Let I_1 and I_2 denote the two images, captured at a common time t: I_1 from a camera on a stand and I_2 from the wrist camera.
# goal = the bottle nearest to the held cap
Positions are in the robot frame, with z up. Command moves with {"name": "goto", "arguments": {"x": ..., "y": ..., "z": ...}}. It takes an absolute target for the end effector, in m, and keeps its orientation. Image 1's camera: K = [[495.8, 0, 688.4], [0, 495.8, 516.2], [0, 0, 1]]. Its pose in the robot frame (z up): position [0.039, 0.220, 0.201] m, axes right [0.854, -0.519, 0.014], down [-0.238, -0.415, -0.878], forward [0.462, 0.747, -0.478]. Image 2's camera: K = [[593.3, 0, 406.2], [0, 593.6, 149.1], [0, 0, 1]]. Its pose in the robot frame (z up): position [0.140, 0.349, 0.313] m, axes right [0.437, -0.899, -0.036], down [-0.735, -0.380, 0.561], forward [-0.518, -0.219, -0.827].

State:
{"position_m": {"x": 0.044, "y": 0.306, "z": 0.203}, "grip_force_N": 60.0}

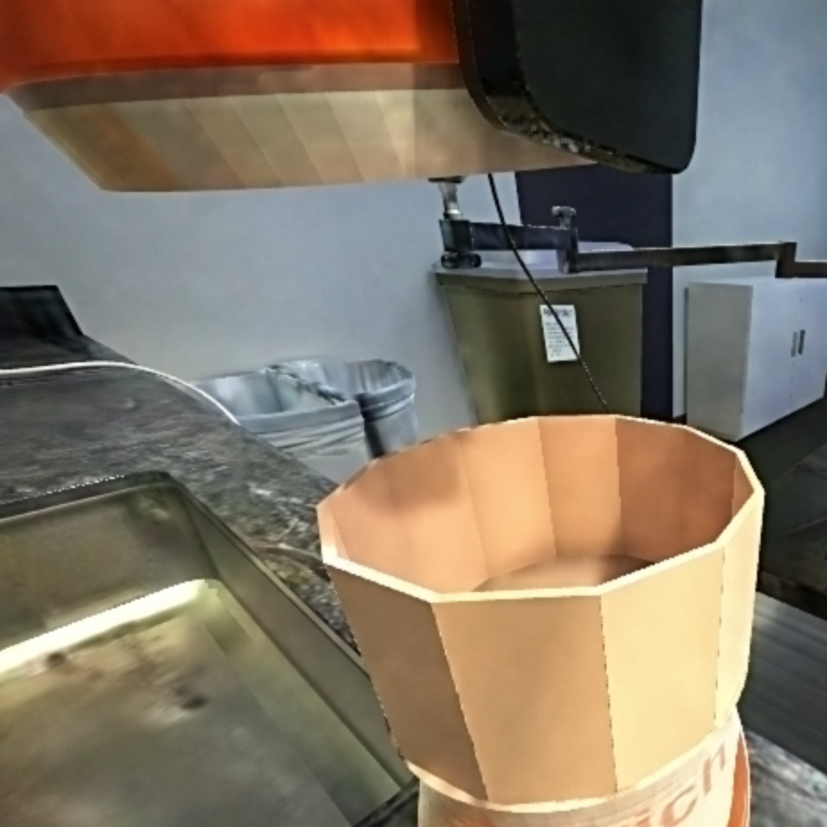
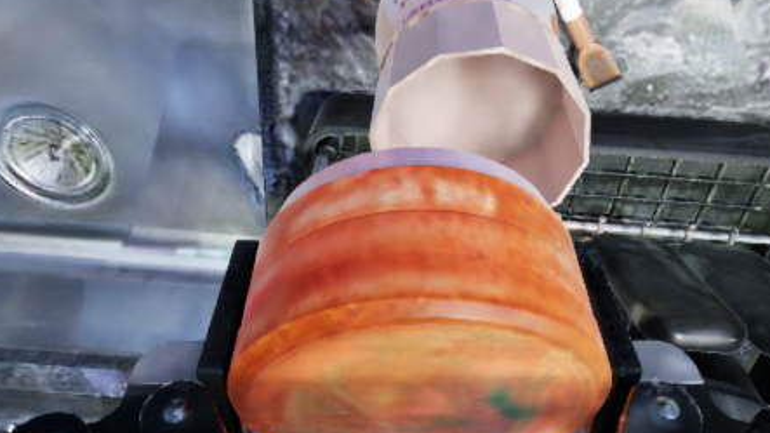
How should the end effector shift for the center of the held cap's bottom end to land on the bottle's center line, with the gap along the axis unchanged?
{"name": "goto", "arguments": {"x": 0.052, "y": 0.290, "z": 0.203}}
